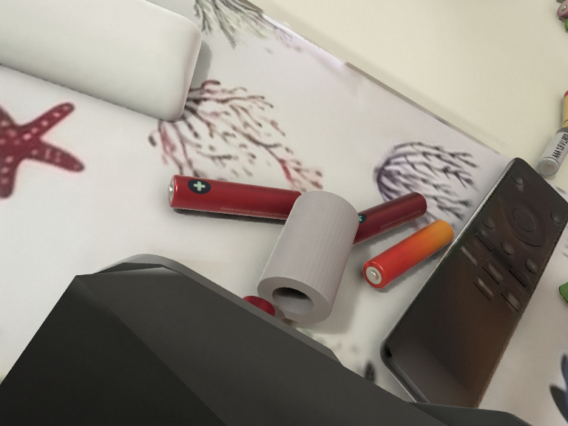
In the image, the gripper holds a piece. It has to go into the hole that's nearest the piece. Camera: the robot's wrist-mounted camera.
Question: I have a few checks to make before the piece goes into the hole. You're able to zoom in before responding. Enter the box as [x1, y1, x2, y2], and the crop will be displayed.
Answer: [180, 210, 330, 360]
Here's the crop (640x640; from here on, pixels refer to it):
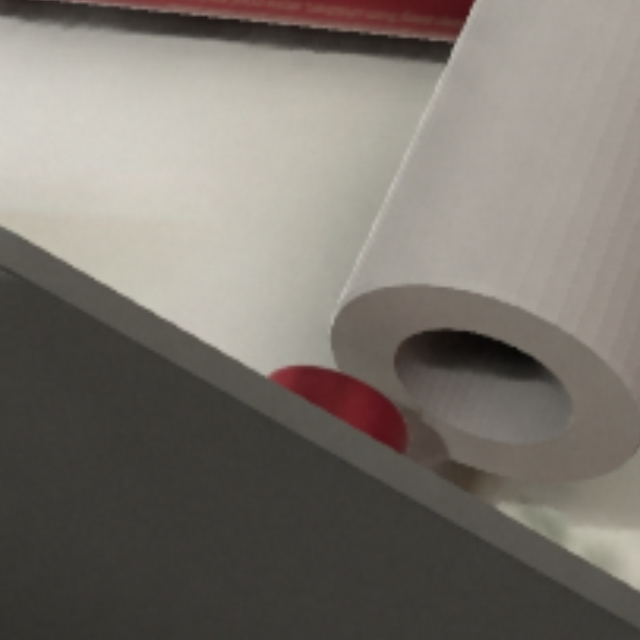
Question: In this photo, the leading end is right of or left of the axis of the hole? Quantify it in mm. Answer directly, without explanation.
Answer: left, 8 mm
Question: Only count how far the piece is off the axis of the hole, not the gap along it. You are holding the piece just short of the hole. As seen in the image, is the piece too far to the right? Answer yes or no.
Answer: No
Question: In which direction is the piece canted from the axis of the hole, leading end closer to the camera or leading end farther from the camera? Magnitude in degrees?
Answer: closer, 0.8°
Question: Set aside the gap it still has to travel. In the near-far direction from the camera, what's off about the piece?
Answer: It's too far from the camera.
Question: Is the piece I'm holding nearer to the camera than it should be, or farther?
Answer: It's farther than it should be.
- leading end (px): (344, 393)
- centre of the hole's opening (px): (482, 387)
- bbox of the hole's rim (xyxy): [394, 329, 574, 443]
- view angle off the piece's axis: 62.4°
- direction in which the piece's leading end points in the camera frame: [0.32, -0.71, 0.62]
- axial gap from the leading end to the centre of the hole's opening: 2 mm
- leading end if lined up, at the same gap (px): (471, 416)
